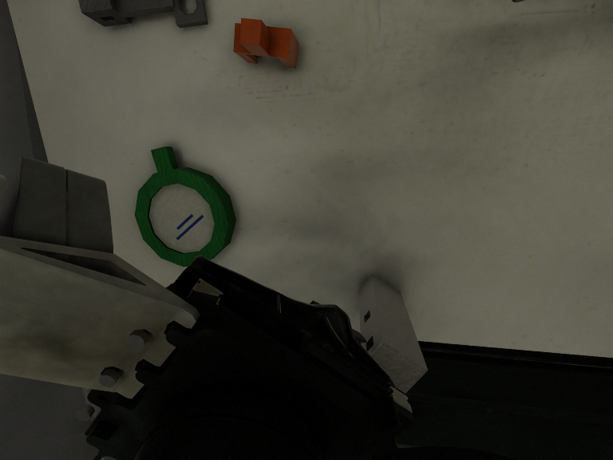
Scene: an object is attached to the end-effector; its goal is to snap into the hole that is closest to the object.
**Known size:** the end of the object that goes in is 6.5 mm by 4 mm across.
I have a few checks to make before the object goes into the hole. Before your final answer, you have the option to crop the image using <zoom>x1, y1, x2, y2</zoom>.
<zoom>320, 290, 420, 390</zoom>
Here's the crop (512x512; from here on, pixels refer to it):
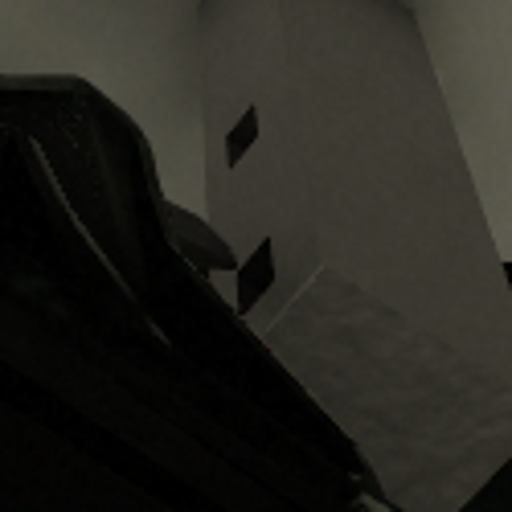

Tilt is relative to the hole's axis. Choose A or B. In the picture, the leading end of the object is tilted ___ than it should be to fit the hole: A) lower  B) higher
B

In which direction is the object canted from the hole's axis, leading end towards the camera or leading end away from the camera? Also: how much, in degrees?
away, 22 degrees

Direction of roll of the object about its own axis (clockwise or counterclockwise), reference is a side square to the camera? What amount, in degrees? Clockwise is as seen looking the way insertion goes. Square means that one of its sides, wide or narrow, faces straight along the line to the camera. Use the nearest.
Unclear from this view: probably between 62 degrees clockwise and 20 degrees clockwise. A closer look or another angle would help.

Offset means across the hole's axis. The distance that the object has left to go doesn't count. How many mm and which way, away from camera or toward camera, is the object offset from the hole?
2.6 mm toward the camera.

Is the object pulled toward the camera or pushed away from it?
pulled

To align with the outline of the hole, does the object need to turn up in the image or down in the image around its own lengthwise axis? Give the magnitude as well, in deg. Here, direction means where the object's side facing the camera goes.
Unclear from this view: probably between 23 degrees up and 19 degrees down. A closer look or another angle would help.
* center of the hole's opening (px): [254, 277]
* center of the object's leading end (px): [232, 259]
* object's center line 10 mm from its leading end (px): [184, 235]
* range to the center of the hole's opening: 24.1 cm
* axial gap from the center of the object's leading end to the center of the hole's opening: 5.1 mm
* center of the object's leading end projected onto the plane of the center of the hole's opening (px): [262, 278]
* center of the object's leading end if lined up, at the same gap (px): [225, 258]
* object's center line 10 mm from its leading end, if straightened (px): [175, 222]
